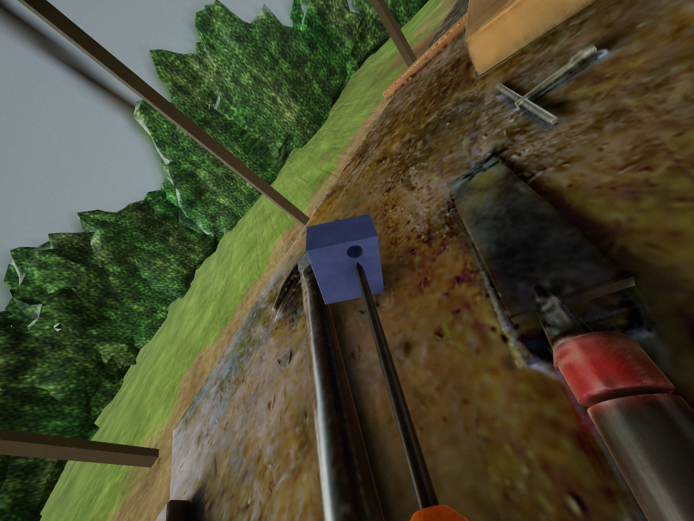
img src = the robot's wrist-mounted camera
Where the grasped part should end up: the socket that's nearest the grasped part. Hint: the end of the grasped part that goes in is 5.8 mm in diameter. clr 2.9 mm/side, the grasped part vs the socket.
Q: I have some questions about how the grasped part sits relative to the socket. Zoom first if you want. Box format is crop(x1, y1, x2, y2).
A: crop(310, 230, 410, 330)
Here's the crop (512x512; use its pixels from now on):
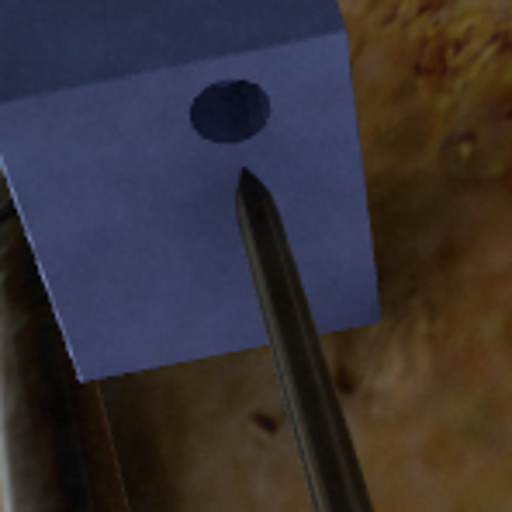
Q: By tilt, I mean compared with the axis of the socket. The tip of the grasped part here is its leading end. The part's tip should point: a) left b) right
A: b
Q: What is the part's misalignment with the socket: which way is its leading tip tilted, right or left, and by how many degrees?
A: Left, 2 degrees
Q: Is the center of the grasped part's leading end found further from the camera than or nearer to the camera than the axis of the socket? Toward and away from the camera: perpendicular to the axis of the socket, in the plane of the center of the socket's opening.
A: Further
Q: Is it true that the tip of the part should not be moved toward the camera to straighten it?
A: No
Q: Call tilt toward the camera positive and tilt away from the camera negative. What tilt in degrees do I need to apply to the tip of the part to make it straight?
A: +6°
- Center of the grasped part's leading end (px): [244, 170]
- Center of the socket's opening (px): [230, 112]
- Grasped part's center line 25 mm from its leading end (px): [277, 284]
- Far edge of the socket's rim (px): [237, 143]
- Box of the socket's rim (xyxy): [189, 79, 271, 143]
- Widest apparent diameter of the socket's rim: 82 px
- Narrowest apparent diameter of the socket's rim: 64 px
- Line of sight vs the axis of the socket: 38 degrees
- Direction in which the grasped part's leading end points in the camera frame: [-0.12, -0.54, 0.83]
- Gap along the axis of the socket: 9.2 mm
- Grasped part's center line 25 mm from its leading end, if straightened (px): [272, 302]
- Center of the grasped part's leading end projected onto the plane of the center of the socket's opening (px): [235, 128]
